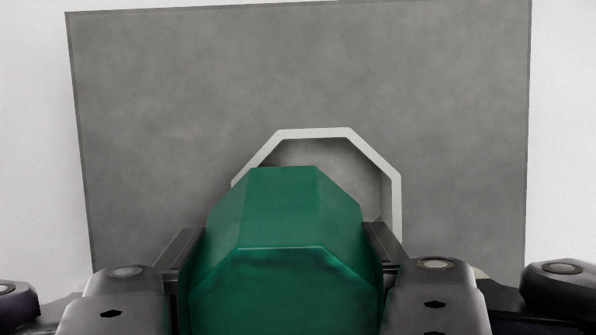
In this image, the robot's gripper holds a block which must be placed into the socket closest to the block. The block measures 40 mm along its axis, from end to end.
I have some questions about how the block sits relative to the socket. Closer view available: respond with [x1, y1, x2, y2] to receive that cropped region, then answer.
[90, 5, 420, 335]
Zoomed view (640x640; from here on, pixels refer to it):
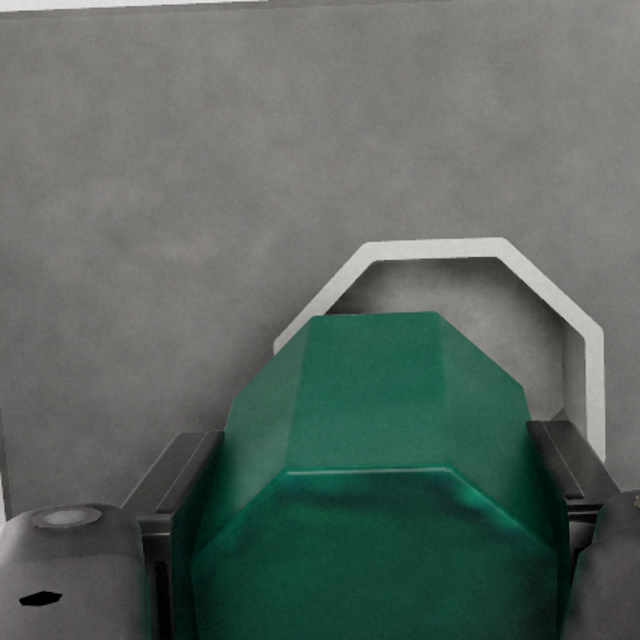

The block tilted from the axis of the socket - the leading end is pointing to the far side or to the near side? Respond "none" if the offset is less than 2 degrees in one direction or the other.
Near side
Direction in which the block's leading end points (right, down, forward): [0.00, -0.38, 0.93]
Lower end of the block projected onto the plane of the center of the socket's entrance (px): [381, 433]
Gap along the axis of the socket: 5.0 mm

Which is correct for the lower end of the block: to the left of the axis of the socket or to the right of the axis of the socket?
Left
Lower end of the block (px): [381, 445]

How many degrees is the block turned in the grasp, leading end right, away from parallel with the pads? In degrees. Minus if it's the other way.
1

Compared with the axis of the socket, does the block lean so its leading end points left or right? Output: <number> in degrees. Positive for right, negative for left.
1
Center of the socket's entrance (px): [439, 403]
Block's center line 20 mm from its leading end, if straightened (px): [379, 497]

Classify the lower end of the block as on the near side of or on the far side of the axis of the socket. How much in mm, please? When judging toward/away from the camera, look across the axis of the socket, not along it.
Far side, 3.8 mm

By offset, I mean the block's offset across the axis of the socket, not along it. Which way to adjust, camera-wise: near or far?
Near.
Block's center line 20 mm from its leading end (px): [378, 528]
